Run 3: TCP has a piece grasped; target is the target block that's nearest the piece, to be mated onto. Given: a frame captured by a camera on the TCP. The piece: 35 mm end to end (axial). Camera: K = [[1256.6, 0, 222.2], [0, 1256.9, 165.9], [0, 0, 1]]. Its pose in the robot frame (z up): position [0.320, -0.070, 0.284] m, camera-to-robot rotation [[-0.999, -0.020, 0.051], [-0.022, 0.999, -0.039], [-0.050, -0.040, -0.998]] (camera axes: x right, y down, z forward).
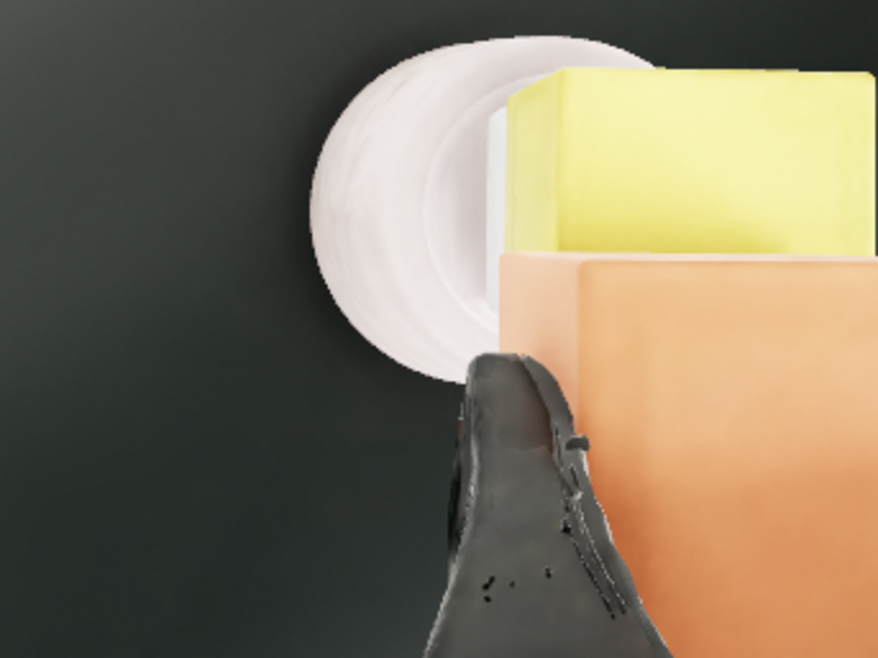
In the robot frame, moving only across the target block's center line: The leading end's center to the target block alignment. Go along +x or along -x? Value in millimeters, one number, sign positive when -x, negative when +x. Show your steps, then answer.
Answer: Move down in the image ≈ -21.4 mm, along [0.23, 0.97, 0.00]
Move farther from the camera ≈ 1.7 mm, along [-0.97, 0.23, 0.00]
x: -21.4 × 0.23 + 1.7 × -0.97 = -6.6 mm
=> 6.6
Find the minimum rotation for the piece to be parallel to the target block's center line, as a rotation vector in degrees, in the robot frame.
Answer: [-1, 1, 0]
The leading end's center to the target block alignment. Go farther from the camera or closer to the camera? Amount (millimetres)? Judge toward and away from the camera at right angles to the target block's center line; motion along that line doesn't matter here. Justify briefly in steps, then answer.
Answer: Leading end at (662, 418), target block at (716, 226)
Gap along the axis ≈ 3.2 mm
Pushed straight on, it lands at (653, 413)
Its miss has a component of 16.4 px closer to the camera
Scale that way ≈ 9.38 px/mm
Offset = 16.4 / 9.38 = 1.7 mm
=> farther, 1.7 mm
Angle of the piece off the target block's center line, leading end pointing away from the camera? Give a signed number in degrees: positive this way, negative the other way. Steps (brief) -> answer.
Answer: Leading end at (662, 418)
30 mm back along its center line: (776, 472)
If it were straight, that would be at (771, 476)
The difference has a component of 3.7 px farther from the camera
At about 12.47 px/mm, that's 3.7 / 12.47 = 0.3 mm
Its tail end leans asin(0.3 / 30) = 1° that way, so its leading end points closer to the camera
=> -1
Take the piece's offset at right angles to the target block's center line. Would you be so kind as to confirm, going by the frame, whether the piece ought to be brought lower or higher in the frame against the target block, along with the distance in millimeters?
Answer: Higher, 21.4 mm
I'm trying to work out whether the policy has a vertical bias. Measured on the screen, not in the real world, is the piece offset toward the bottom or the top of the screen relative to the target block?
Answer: Bottom
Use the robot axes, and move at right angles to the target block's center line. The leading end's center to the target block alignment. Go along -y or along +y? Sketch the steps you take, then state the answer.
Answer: Move down in the image ≈ -21.4 mm, along [0.23, 0.97, 0.00]
Move farther from the camera ≈ 1.7 mm, along [-0.97, 0.23, 0.00]
y: -21.4 × 0.97 + 1.7 × 0.23 = -20.4 mm
=> -y
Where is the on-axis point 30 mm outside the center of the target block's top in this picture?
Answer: (837, 229)
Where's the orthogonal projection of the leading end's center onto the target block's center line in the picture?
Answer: (727, 227)
